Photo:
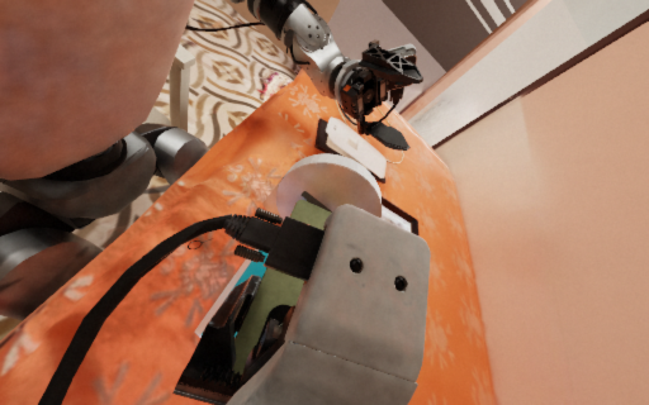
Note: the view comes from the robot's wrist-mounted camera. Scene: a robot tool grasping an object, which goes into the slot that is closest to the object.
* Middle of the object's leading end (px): x=326, y=211
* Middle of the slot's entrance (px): x=326, y=211
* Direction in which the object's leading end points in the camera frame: [0.24, -0.73, 0.65]
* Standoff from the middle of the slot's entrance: 6 mm
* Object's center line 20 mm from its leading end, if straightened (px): x=323, y=223
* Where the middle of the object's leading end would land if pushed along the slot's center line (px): x=327, y=208
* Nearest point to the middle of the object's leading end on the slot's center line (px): x=325, y=214

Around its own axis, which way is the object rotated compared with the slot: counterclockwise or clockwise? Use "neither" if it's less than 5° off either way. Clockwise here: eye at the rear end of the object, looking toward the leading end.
Counterclockwise

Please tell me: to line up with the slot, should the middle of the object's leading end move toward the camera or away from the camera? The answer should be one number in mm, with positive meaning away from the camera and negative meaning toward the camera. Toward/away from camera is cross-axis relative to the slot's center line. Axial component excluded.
+4

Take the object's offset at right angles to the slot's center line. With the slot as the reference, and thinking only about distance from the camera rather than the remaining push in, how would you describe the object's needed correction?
Further from the camera

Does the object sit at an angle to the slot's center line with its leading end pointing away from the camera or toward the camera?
Toward

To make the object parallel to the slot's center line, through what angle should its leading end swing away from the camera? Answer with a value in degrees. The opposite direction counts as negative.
+11
